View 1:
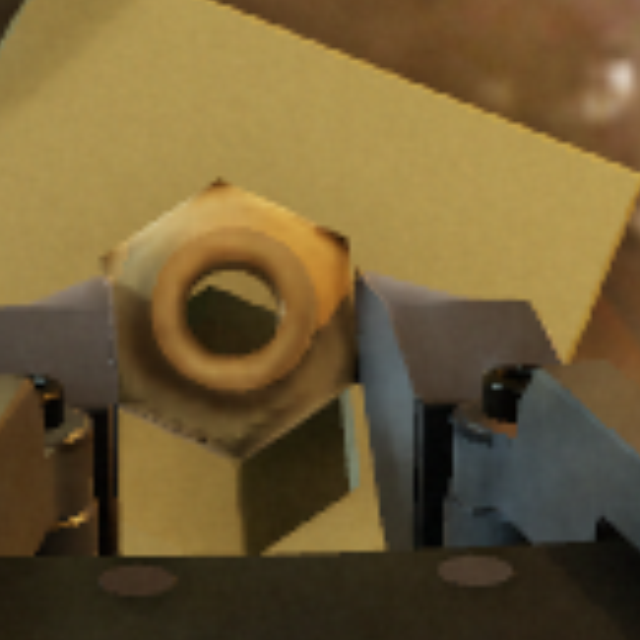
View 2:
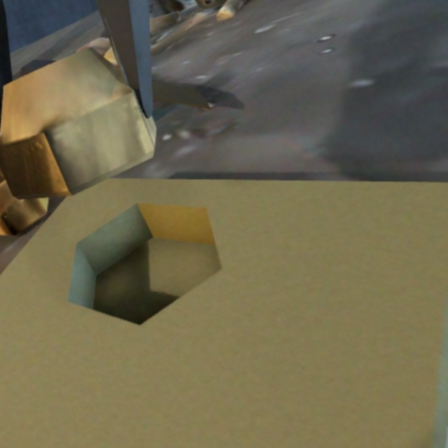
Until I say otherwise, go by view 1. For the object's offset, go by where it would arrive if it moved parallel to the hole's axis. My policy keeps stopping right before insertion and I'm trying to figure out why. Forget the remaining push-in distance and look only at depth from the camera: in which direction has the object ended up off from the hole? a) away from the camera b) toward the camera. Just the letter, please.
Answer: a

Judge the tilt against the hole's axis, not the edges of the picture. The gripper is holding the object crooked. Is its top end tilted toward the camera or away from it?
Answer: toward

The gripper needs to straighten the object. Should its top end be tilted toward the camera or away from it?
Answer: away

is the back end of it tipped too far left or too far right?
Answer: right

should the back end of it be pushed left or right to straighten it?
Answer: left

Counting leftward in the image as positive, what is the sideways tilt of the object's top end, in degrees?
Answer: -2°
